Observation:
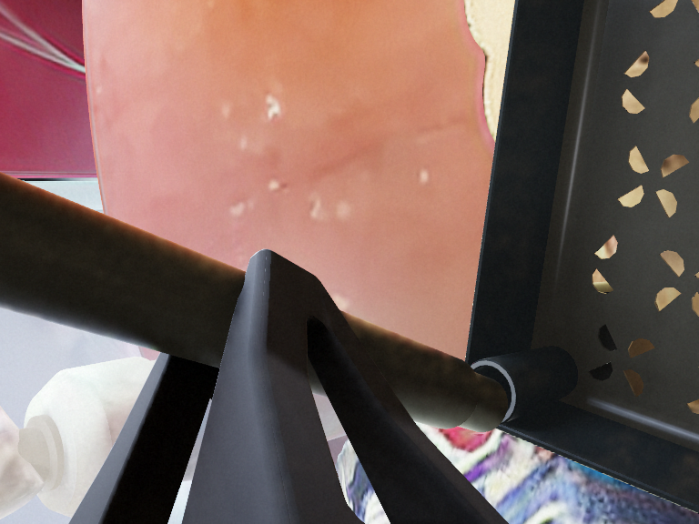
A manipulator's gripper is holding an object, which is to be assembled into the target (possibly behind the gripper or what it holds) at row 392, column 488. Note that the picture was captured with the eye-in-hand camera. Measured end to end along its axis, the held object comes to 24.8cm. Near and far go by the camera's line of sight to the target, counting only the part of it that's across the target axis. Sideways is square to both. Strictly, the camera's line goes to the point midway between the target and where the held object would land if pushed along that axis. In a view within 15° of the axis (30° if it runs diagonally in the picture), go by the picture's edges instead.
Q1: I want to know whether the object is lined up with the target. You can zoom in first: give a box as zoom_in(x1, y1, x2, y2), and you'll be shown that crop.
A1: zoom_in(370, 254, 640, 524)
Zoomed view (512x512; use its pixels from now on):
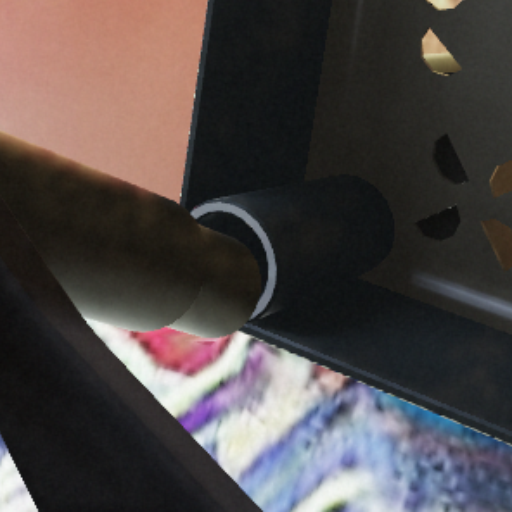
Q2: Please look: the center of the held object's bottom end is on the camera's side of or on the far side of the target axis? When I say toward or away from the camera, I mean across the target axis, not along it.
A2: Camera's side
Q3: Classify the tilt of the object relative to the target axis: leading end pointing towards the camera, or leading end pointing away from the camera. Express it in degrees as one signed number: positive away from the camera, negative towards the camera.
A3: 12
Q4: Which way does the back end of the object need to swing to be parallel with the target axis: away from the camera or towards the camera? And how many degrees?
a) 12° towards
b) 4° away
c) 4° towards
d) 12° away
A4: d
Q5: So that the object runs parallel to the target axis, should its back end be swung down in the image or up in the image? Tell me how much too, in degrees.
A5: Down, 18°
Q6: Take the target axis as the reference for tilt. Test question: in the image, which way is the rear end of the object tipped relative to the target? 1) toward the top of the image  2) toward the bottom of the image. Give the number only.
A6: 1
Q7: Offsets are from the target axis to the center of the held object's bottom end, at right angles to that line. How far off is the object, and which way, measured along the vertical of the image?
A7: 2.8 mm toward the bottom
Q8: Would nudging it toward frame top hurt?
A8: No
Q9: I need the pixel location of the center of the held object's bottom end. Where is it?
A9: (216, 286)
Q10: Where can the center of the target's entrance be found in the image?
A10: (224, 262)
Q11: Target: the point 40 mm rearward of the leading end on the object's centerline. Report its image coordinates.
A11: (41, 227)
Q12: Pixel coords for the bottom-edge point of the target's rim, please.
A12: (240, 311)
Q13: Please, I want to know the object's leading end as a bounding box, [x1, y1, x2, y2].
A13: [171, 236, 263, 339]
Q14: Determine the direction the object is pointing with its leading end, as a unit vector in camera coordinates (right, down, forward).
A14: [0.61, 0.30, 0.73]
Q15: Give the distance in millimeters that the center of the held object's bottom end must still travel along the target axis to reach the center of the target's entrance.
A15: 13.4 mm
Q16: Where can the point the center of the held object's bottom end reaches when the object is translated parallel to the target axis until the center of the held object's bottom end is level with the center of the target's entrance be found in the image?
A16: (273, 268)
